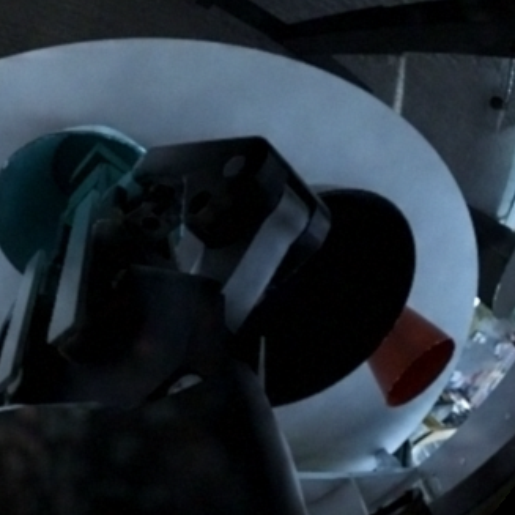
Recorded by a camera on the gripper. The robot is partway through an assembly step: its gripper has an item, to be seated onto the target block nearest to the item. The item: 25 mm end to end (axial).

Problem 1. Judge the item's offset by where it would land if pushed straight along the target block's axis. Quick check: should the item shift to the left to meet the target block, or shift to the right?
It should shift to the left.
